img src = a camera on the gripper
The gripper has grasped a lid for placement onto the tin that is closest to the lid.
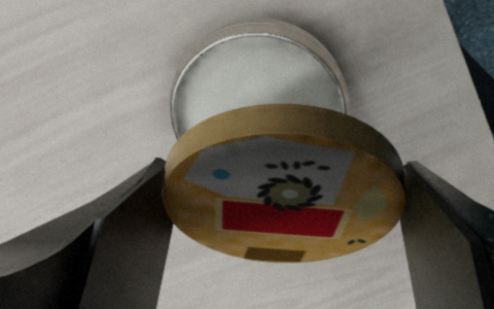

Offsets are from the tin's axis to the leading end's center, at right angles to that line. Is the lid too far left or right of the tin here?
right

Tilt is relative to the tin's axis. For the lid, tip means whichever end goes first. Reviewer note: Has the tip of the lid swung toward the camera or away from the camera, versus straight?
The tip has swung 22° toward the camera.

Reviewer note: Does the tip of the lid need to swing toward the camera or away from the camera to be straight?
The tip needs to swing 22° away from the camera.

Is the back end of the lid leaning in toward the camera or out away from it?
away

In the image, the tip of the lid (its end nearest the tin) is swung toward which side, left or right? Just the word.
left

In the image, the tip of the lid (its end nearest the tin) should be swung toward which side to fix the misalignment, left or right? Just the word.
right

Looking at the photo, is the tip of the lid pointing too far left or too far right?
It's pointing too far left.
